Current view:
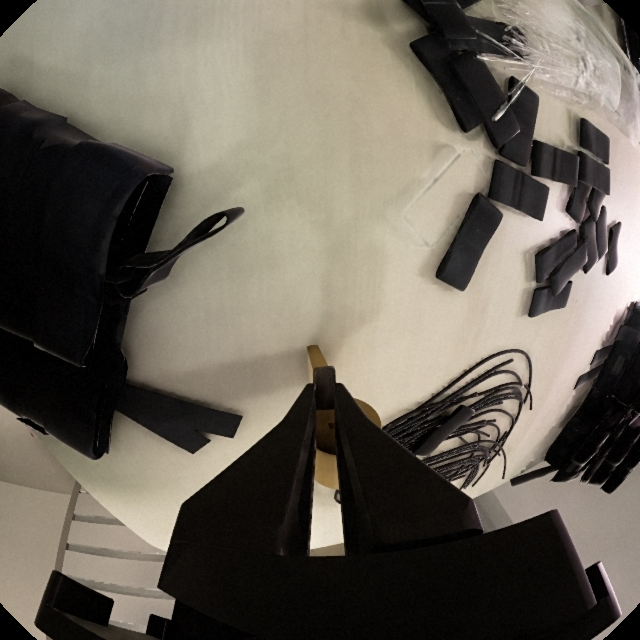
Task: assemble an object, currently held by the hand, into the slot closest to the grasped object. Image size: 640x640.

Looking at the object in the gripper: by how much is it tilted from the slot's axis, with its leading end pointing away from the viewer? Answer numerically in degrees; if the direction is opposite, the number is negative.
-7
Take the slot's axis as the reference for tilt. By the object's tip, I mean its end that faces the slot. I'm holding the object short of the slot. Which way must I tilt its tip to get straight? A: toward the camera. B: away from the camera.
B
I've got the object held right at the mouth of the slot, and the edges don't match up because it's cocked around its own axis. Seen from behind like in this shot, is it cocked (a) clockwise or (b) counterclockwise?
a
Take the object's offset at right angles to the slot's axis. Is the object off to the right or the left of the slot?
It's off to the left.
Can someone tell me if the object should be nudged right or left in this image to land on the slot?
It should be nudged right.
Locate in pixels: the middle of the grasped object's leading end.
[325, 408]
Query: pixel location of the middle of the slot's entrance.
[342, 423]
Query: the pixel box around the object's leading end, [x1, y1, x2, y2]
[313, 407, 336, 410]
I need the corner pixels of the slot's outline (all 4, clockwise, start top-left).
[328, 423], [353, 418], [356, 423], [330, 429]
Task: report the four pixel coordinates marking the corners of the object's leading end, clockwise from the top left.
[313, 408], [336, 407], [336, 409], [313, 410]
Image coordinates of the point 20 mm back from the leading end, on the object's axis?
[323, 367]
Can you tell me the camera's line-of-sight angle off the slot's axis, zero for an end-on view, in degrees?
40°
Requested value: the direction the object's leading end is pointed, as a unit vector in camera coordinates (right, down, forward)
[0.04, 0.92, 0.38]
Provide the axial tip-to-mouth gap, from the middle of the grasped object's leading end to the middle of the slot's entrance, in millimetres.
7.5 mm
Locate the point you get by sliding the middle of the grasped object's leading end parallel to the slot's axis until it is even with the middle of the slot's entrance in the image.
[325, 420]
